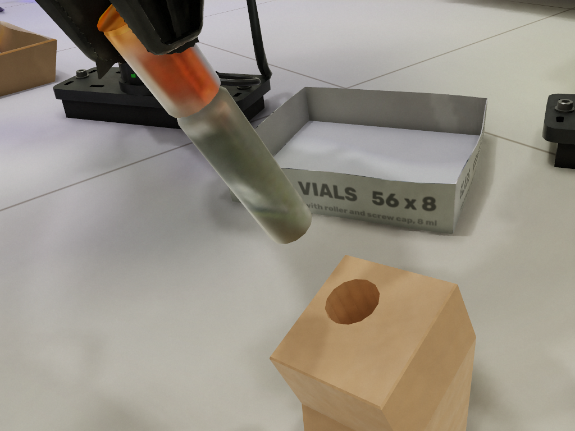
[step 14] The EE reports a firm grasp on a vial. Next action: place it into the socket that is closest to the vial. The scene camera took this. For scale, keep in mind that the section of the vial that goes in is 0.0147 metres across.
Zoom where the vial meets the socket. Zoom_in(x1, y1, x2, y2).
zoom_in(100, 60, 450, 410)
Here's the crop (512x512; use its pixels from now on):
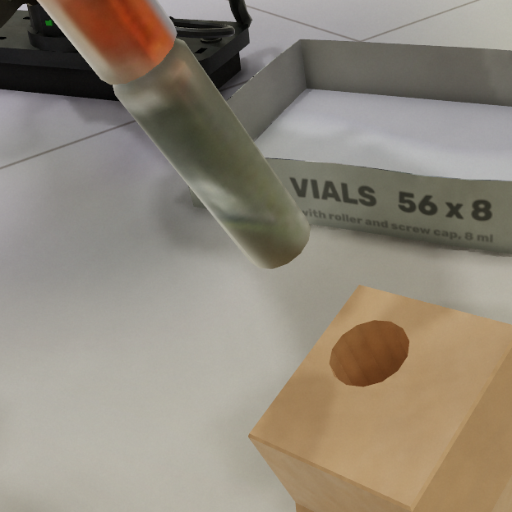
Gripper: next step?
Swing the vial's rear end 5° right and 7° away from the camera, pivoting on its leading end. Shift the vial 5.3 mm right and 11.1 mm towards the camera. Then slide it straight in.
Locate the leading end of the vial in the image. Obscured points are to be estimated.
[280, 242]
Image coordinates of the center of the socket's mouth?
[368, 352]
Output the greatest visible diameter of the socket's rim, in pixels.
83 px
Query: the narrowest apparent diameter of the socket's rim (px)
60 px
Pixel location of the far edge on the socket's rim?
[354, 326]
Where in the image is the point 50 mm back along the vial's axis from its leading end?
[150, 69]
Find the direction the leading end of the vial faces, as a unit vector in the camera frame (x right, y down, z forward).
[0.44, 0.59, 0.68]
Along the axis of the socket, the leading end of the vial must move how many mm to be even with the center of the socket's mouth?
29.0 mm
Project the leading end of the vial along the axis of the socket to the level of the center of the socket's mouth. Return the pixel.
[330, 332]
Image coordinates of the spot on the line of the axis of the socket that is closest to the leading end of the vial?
[319, 259]
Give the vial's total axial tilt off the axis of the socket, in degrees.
9°
